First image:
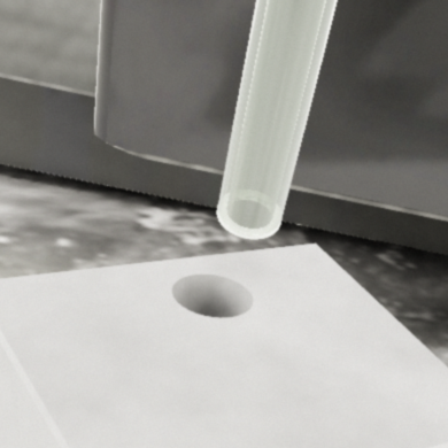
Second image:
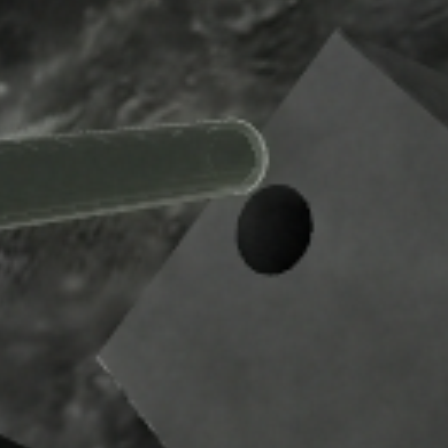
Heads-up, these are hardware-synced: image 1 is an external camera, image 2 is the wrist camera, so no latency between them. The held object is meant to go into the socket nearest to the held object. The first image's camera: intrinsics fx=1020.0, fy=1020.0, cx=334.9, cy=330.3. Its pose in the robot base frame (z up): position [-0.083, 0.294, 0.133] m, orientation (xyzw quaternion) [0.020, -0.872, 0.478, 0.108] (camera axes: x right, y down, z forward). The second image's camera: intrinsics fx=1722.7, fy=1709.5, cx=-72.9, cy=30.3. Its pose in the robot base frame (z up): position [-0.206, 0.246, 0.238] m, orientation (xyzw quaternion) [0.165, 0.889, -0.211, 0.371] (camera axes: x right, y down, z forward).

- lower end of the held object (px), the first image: (249, 216)
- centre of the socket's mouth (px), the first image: (212, 295)
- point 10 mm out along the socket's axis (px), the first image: (222, 236)
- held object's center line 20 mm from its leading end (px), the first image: (272, 110)
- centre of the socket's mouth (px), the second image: (273, 229)
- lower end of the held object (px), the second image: (234, 156)
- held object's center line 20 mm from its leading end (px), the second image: (147, 167)
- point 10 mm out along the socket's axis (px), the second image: (226, 215)
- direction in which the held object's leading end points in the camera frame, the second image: [0.66, -0.01, 0.75]
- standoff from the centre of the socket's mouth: 10.6 mm
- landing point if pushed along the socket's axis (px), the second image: (283, 173)
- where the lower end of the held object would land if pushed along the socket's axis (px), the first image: (237, 276)

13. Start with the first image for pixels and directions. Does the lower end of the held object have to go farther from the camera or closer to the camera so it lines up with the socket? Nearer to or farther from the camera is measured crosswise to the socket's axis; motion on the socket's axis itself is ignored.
closer

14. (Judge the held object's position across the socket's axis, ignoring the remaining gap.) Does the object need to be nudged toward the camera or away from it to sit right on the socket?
Toward it

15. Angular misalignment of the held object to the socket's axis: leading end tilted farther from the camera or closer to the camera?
farther
